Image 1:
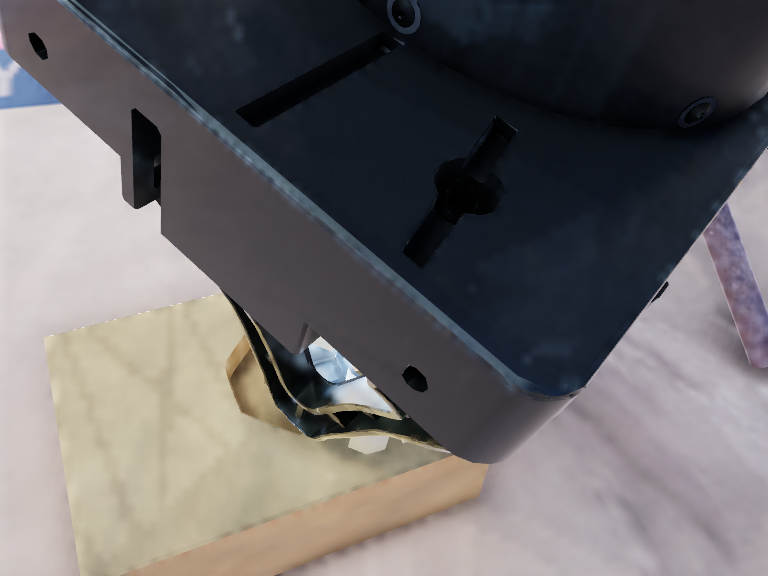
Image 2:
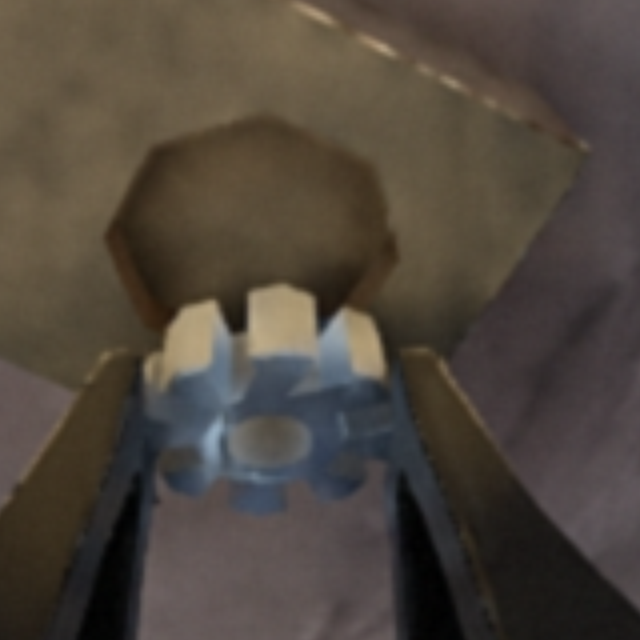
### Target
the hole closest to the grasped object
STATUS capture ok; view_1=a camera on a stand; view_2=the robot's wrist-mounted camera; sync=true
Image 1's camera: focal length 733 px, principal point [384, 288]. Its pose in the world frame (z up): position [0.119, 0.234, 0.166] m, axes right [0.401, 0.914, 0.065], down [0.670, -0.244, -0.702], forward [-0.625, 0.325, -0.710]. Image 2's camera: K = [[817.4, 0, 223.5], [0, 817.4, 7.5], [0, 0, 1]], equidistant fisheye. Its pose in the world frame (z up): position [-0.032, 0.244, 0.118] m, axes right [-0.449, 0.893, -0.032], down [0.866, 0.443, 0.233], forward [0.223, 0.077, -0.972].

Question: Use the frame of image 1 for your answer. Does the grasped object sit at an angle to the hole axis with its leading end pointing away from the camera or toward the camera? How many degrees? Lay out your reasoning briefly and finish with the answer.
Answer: Leading end at [366, 389]
10 mm back along its center line: [372, 364]
If it were straight, that would be at [368, 361]
The difference has a component of 2.5 px toward the camera
At about 3.64 px/mm, that's 2.5 / 3.64 = 0.7 mm
Its rear end leans asin(0.7 / 10) = 4° that way, so its leading end points away from the camera
Answer: Away, 4 deg
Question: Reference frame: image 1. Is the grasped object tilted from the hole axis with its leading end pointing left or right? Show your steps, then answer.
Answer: Leading end at [366, 389]
10 mm back along its center line: [372, 364]
If it were straight, that would be at [368, 361]
The difference has a component of 4.1 px right
At about 4.64 px/mm, that's 4.1 / 4.64 = 0.9 mm
Its rear end leans asin(0.9 / 10) = 5° that way, so its leading end points left
Answer: Left
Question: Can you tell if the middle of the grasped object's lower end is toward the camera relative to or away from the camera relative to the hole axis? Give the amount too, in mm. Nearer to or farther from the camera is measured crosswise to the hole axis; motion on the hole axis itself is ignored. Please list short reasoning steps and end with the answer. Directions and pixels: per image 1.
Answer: Image 1: leading end at [366, 389], hole at [304, 366]
Image 2: leading end at [268, 375], hole at [252, 251]
Let g be the gap along the axis, d the offset away from image 1's camera, and s the offset to the right in image 1
s ≈ 14.4 mm
In image 1 it looks -5.5 mm out along the axis: 0.62 g + 0.78 d - 0.05 s = -5.5
In image 2 it looks 16.8 mm out along the axis: 0.51 g - 0.56 d + 0.66 s = 16.8
Solving: g = 4.0 mm, d = -9.3 mm
Answer: Toward, 9.3 mm
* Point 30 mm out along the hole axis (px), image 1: [302, 276]
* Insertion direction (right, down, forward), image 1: [-0.07, 0.70, 0.71]
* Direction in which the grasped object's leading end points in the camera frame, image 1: [-0.15, 0.65, 0.75]
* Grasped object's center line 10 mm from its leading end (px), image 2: [269, 432]
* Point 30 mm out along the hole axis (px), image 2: [252, 407]
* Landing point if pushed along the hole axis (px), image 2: [267, 356]
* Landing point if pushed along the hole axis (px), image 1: [365, 400]
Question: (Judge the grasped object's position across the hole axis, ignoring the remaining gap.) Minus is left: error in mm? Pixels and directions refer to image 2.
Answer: 1.8 mm
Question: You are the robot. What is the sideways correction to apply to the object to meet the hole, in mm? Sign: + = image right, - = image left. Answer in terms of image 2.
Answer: -1.8 mm
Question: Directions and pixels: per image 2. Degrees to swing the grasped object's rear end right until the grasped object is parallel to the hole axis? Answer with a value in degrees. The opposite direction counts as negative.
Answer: 0
